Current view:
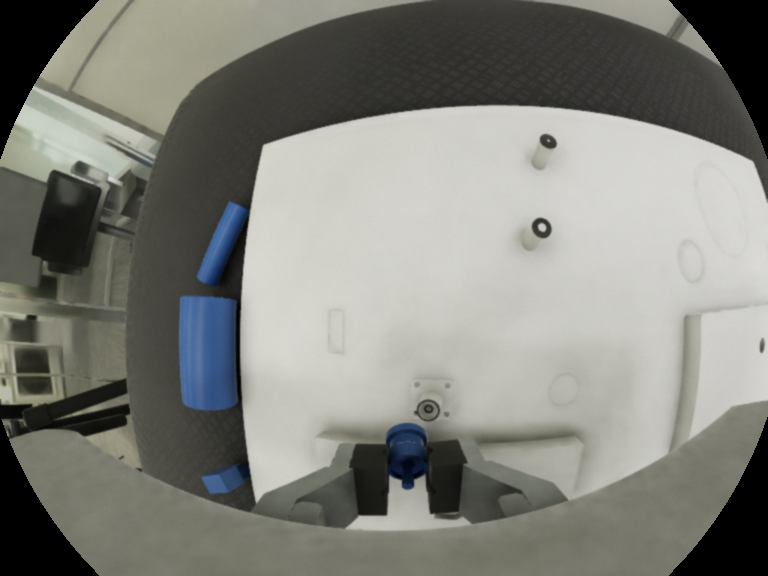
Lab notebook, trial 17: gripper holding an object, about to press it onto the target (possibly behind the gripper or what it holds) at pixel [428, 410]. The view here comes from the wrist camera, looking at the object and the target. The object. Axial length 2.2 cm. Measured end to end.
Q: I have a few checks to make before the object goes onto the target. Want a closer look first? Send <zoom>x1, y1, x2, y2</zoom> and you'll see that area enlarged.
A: <zoom>350, 380, 470, 500</zoom>
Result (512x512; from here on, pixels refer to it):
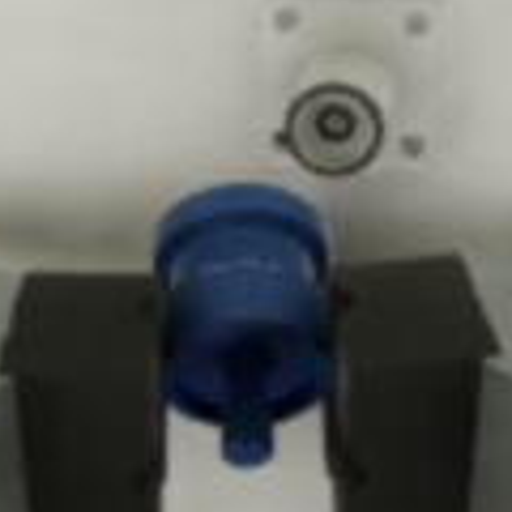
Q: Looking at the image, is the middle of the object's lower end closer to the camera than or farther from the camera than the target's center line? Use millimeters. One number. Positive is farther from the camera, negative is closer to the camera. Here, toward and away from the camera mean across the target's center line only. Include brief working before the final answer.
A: Leading end at (240, 242), target at (333, 131)
Gap along the axis ≈ 4.6 mm
Pushed straight on, it lands at (250, 222)
Its miss has a component of 114.1 px farther from the camera
Scale that way ≈ 10.83 px/mm
Offset = 114.1 / 10.83 = 10.5 mm
Answer: +10.5
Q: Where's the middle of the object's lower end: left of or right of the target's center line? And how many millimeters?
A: Left, 3.6 mm
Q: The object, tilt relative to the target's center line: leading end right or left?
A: Left
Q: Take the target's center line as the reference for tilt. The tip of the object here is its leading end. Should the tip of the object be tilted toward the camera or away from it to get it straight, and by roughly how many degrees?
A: Away from the camera, 17°
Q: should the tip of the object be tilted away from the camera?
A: yes
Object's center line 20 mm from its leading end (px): (247, 432)
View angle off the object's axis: 45°
